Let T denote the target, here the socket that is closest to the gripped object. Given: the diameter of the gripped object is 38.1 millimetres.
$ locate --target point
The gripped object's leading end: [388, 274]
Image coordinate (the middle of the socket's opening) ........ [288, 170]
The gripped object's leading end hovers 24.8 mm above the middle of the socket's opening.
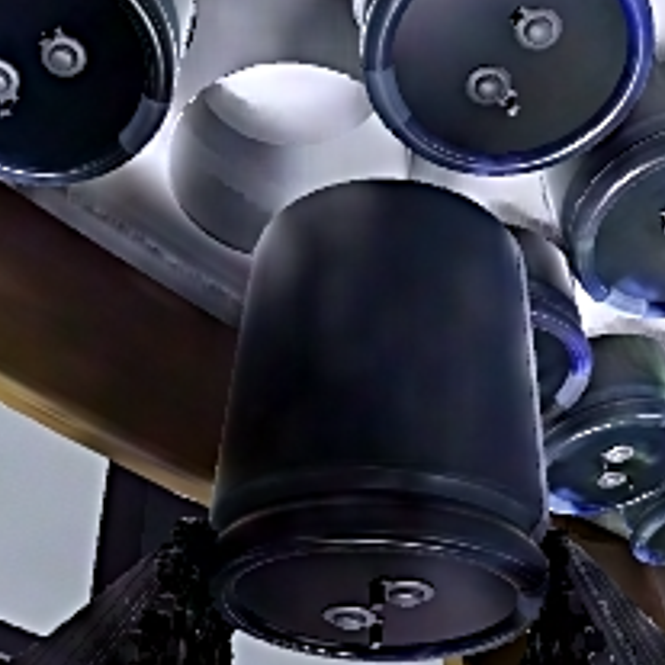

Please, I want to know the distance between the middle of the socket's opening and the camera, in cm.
14.3 cm

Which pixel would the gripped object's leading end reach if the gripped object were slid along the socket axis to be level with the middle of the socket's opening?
[378, 168]

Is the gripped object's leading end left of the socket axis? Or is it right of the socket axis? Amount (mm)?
Right, 15 mm

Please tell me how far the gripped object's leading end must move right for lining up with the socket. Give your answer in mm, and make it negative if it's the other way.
-15

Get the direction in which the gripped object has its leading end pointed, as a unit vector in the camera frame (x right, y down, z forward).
[-0.01, -0.67, 0.75]

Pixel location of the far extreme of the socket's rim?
[294, 259]

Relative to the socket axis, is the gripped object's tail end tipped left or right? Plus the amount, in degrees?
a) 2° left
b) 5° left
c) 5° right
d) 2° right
b

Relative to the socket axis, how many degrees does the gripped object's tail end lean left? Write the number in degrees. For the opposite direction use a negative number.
5

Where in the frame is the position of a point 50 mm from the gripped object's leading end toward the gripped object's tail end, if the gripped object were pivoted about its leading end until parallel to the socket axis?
[422, 602]

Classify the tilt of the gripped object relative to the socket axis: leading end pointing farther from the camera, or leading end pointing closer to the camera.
Closer

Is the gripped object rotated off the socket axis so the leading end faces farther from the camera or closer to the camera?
Closer

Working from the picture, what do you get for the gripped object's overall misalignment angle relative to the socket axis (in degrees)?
6°
